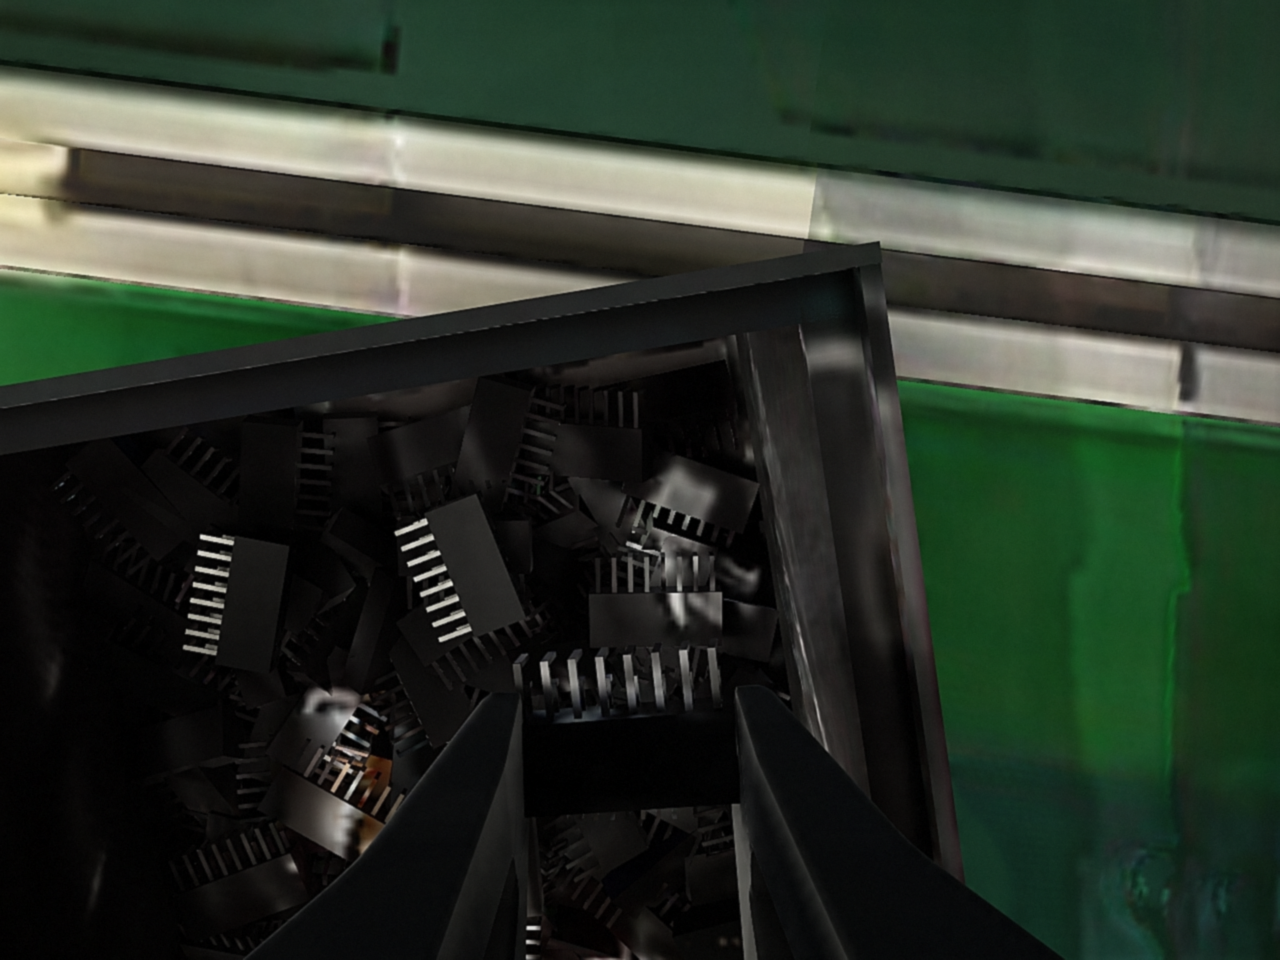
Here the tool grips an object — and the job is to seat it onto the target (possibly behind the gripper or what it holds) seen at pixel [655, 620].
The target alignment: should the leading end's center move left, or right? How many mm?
right, 3.6 mm
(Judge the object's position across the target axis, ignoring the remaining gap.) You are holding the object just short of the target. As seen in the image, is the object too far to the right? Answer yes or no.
No
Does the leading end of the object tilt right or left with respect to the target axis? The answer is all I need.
right
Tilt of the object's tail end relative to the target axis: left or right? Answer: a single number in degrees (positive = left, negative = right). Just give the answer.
+6.1
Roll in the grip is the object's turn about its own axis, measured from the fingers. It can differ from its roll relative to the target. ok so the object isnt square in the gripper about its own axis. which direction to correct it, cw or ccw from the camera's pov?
cw
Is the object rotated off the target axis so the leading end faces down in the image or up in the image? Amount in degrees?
down, 2.0°
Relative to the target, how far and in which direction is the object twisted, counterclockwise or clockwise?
It's twisted 5.3° counterclockwise.
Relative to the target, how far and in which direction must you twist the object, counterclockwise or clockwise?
Twist it 5.3° clockwise.
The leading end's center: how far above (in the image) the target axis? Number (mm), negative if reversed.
+8.8
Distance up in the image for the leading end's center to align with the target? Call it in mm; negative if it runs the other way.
-8.8
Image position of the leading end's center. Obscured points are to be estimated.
(626, 719)
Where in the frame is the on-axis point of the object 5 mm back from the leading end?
(619, 735)
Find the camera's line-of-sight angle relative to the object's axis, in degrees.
17.6°
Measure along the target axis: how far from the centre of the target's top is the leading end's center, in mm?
Hard to tell when looking along the axis: probably 68 to 88 mm. A side view would settle it.
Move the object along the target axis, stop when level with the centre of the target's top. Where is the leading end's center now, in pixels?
(632, 564)
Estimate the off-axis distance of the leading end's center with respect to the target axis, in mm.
9.5 mm
